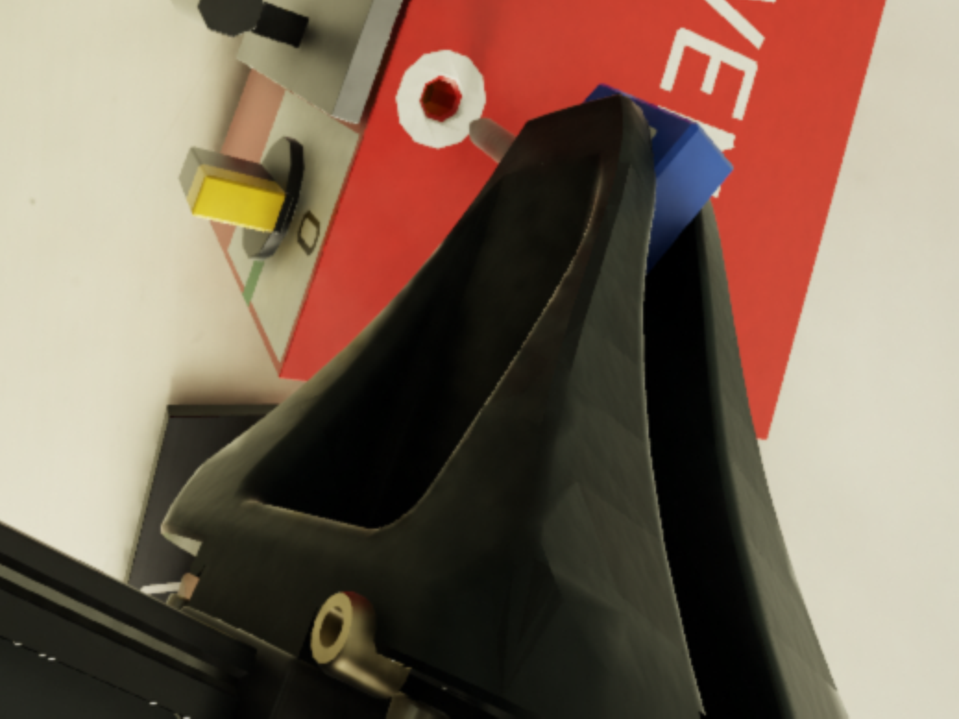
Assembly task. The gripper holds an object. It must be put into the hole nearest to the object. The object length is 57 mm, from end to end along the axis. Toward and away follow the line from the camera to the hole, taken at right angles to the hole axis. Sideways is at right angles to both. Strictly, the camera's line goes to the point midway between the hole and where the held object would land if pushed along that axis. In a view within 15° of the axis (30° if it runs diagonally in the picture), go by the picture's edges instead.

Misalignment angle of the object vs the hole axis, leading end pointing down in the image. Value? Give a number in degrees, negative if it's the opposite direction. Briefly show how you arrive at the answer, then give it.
Leading end at [473, 124]
10 mm back along its center line: [493, 139]
If it were straight, that would be at [496, 134]
The difference has a component of 6.1 px down in the image
At about 5.17 px/mm, that's 6.1 / 5.17 = 1.2 mm
Its back end leans asin(1.2 / 10) = 7° that way, so its leading end points up in the image
So: -7
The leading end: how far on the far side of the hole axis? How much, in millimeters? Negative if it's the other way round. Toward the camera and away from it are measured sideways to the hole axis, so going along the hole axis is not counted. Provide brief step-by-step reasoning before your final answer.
Leading end at [473, 124], hole at [442, 99]
Gap along the axis ≈ 3.1 mm
Pushed straight in, it lands at [466, 122]
Its miss has a component of 30.8 px away from the camera
Scale that way ≈ 4.21 px/mm
Offset = 30.8 / 4.21 = 7.3 mm
So: +7.3
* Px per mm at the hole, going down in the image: 4.8
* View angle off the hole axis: 27°
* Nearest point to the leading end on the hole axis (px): [448, 101]
